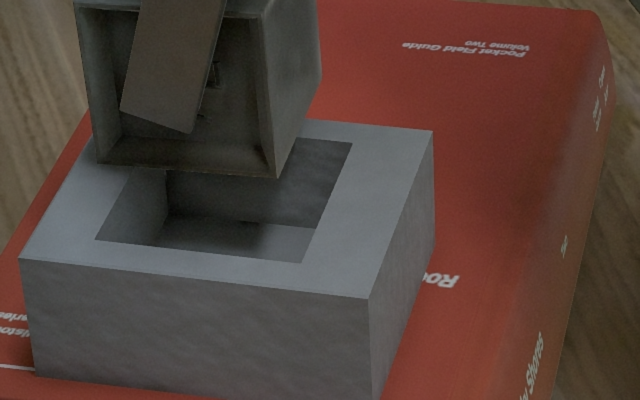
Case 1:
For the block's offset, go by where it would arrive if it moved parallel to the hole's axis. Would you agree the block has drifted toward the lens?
No
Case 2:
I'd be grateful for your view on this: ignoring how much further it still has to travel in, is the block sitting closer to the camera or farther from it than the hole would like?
farther
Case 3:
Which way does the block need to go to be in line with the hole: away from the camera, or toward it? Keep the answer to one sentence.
It needs to go toward the camera.
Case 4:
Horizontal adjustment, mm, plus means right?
2 mm
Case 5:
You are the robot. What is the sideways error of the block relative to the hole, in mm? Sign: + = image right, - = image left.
-2 mm
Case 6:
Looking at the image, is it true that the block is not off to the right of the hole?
Yes
